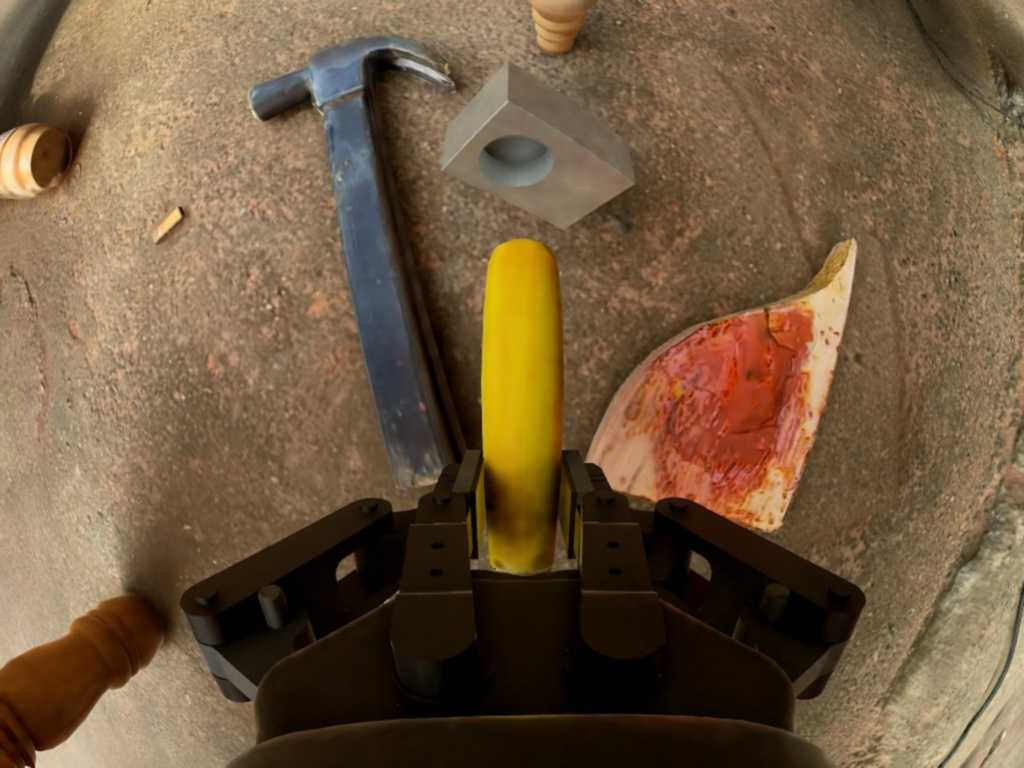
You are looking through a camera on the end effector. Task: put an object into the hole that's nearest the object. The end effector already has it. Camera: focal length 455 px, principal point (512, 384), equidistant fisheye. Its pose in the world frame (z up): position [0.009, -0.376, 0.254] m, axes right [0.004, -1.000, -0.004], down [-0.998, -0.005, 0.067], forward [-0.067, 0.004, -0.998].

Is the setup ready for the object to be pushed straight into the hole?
No. Swing the object's back end 10° to the near side, pivoting on its leading end. Move the object 2.4 mm left and 11.0 mm to the near side. Then push it straight in.

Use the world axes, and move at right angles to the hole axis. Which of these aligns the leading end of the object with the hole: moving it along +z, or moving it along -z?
+z

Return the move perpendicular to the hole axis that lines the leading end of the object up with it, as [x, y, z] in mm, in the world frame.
[4.1, 2.6, 10.2]

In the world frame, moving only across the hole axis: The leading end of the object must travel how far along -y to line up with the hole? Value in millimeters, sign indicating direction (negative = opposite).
-2.6

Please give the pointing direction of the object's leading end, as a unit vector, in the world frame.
[0.98, 0.00, -0.21]
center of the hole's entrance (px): (516, 162)
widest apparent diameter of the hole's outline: 75 px
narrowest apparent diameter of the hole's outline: 52 px
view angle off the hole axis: 44°
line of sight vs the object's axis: 65°
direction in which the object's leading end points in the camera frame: [0.01, -0.99, 0.14]
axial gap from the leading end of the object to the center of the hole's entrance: 32.6 mm
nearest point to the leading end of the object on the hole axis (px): (516, 227)
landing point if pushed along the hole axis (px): (522, 181)
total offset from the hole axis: 11.3 mm
